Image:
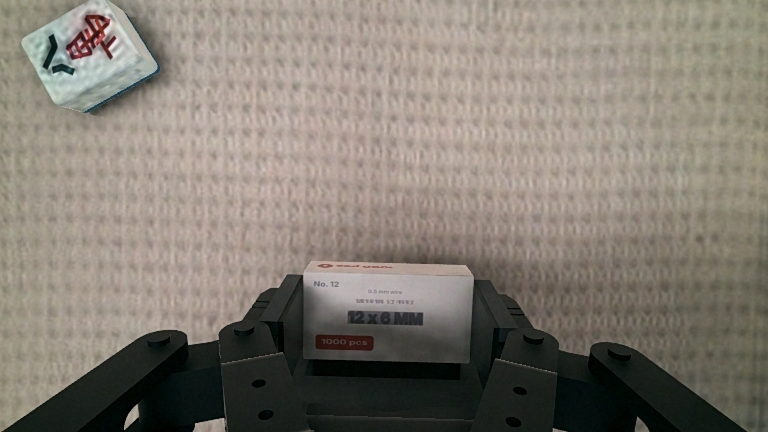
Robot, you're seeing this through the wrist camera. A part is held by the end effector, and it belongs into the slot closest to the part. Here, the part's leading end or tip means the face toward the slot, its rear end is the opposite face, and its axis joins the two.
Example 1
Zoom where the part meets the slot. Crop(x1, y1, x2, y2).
crop(260, 152, 540, 432)
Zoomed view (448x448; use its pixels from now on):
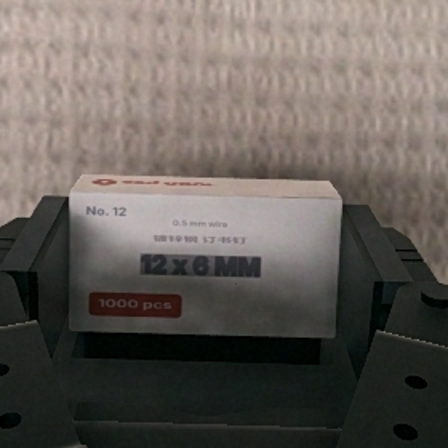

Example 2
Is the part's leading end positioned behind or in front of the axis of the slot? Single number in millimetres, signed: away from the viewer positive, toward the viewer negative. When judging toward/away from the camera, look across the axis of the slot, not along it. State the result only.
-3.5

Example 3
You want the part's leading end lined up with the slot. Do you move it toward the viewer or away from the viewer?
away
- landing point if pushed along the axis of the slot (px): (201, 348)
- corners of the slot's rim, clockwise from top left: (83, 314), (322, 321), (334, 365), (70, 357)
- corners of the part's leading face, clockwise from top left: (80, 302), (323, 308), (335, 339), (68, 332)
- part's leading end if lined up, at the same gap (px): (203, 310)
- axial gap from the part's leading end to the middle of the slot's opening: 7.2 mm
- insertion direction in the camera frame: [-0.02, 0.96, 0.28]
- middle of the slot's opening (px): (202, 338)

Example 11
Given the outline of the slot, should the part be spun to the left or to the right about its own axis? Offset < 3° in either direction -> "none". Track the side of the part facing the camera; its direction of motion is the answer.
none
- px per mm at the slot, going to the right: 4.4

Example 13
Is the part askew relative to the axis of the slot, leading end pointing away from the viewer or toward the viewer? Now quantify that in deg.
9° toward

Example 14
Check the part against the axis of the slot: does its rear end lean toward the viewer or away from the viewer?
away
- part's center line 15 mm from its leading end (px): (203, 253)
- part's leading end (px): (202, 319)
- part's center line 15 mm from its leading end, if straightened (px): (203, 257)
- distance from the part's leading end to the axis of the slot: 3.5 mm
